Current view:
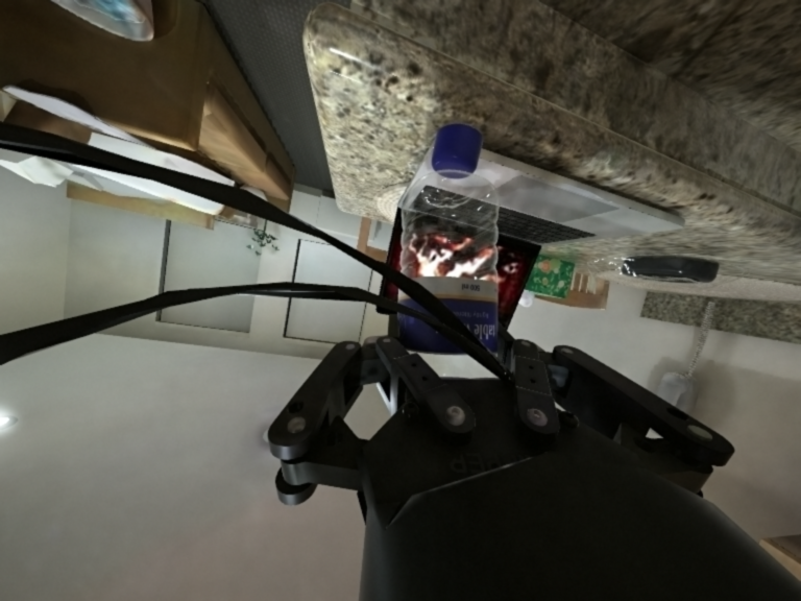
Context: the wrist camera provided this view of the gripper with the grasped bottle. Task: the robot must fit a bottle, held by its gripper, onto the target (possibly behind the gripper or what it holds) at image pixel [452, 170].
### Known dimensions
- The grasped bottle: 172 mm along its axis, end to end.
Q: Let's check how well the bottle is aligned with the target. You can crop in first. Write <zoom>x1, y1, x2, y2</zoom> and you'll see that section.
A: <zoom>310, 120, 520, 330</zoom>
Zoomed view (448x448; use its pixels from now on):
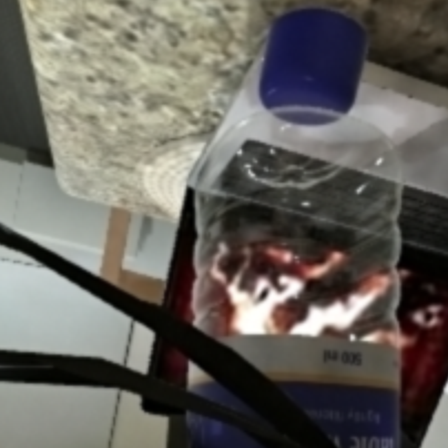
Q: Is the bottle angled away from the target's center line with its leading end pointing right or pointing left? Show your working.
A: Leading end at [293, 153]
50 mm back along its center line: [289, 303]
If it were straight, that would be at [261, 304]
The difference has a component of 26.9 px right
At about 3.05 px/mm, that's 26.9 / 3.05 = 8.8 mm
Its rear end leans asin(8.8 / 50) = 10° that way, so its leading end points left
Answer: left
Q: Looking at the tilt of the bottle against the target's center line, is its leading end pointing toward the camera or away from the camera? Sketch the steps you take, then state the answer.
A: If it were straight, the bottle would be seen about 69° from end-on
It's seen about 60° from end-on
Its rear end leans 69 - 60 = 9° toward the camera, so its leading end points away from the camera
Answer: away
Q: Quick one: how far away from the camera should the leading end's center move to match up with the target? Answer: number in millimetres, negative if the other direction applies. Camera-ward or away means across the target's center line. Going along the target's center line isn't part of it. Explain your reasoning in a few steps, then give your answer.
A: Leading end at [293, 153], target at [302, 108]
Gap along the axis ≈ 11.8 mm
Pushed straight on, it lands at [301, 116]
Its miss has a component of 8.2 px away from the camera
Scale that way ≈ 1.51 px/mm
Offset = 8.2 / 1.51 = 5.4 mm
Answer: -5.4
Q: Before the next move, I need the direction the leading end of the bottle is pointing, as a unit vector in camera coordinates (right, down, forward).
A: [0.04, -1.00, 0.08]
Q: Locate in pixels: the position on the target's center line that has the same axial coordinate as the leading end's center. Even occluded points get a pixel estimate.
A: [294, 147]
